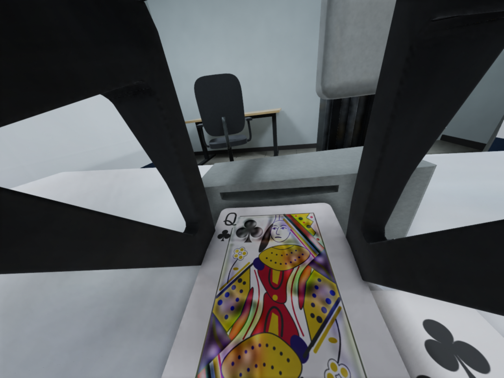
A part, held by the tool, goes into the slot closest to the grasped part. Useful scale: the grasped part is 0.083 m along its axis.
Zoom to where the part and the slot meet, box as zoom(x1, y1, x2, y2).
zoom(120, 88, 410, 378)
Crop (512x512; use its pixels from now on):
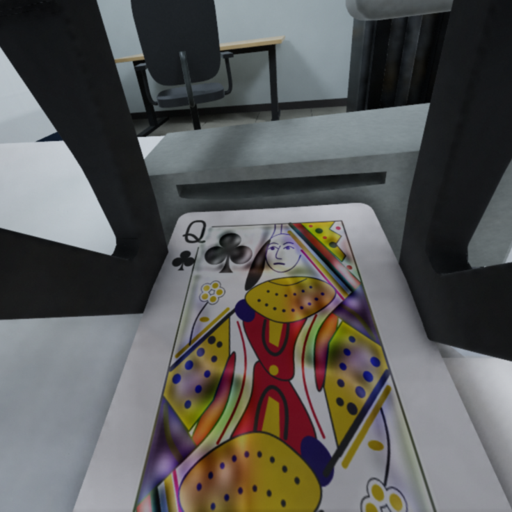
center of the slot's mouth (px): [276, 187]
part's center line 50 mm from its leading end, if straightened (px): [279, 423]
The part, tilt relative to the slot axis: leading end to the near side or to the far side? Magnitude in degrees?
near side, 7°
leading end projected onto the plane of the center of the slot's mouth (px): [269, 201]
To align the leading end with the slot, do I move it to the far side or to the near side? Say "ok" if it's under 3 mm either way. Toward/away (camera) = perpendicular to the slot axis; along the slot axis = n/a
near side
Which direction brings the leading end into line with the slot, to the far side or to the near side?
near side
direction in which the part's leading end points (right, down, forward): [0.09, -0.58, 0.81]
